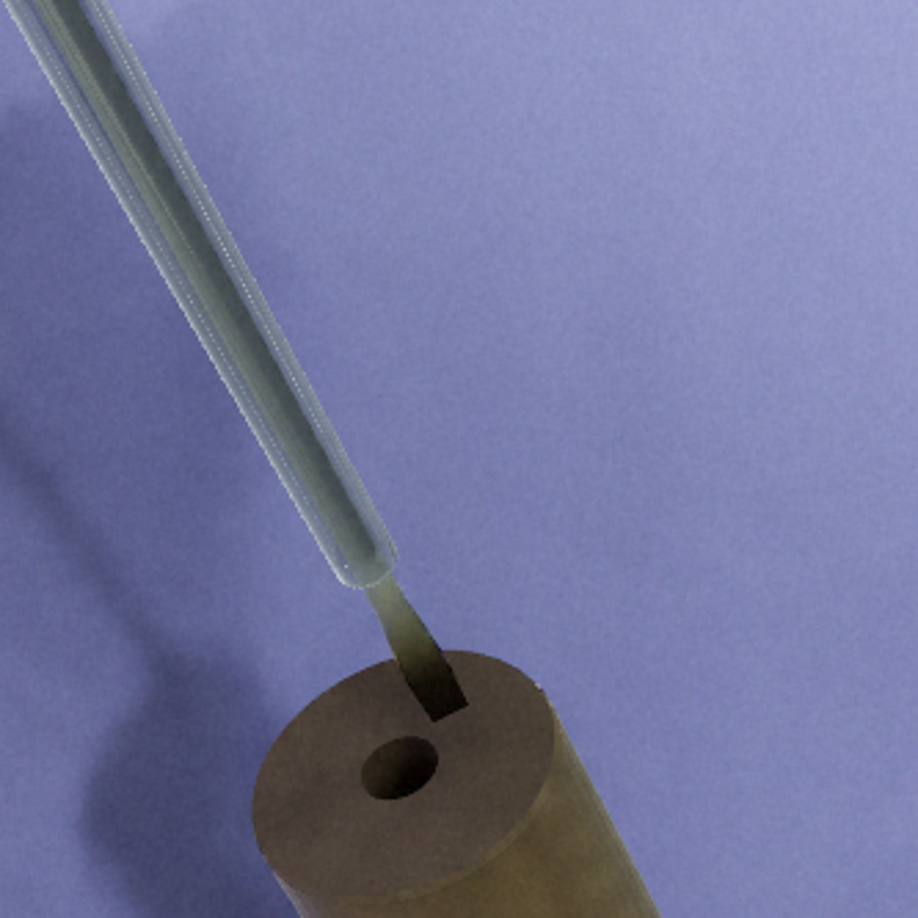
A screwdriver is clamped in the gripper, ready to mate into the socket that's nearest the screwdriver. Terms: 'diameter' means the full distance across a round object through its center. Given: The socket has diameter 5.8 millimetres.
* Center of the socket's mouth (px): [399, 768]
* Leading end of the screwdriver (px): [449, 712]
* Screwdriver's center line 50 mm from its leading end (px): [136, 146]
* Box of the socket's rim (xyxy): [360, 736, 438, 799]
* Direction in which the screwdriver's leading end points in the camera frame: [0.48, 0.74, 0.48]
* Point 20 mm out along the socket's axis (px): [283, 568]
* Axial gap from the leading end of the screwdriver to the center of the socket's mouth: 1.8 mm
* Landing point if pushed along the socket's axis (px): [459, 729]
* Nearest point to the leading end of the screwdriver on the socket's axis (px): [389, 750]
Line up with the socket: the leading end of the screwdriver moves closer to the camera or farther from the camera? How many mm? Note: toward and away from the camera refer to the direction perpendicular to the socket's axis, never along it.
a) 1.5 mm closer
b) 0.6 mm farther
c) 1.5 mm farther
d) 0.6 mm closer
d
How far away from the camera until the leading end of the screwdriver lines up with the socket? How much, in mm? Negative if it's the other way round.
-0.6
